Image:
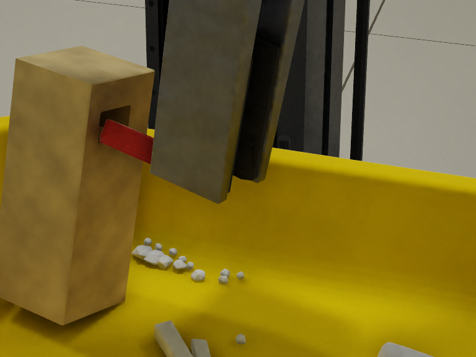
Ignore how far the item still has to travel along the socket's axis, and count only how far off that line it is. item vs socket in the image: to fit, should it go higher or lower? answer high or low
high

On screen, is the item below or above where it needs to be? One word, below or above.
below

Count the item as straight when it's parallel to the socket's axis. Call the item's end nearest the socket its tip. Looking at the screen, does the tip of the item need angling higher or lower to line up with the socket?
Lower

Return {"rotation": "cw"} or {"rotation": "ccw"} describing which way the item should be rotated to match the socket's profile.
{"rotation": "ccw"}

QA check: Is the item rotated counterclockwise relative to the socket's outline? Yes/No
No

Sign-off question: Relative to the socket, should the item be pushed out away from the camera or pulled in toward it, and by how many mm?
Out away from the camera, 5.8 mm

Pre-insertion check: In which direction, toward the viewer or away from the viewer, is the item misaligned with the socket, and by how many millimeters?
Toward the viewer, 5.8 mm

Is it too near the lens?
Yes

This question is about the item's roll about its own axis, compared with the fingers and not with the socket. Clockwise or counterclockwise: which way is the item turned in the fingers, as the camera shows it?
clockwise

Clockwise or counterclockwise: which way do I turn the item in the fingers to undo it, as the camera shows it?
counterclockwise

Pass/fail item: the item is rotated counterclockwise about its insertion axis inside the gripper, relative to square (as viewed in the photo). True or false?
False
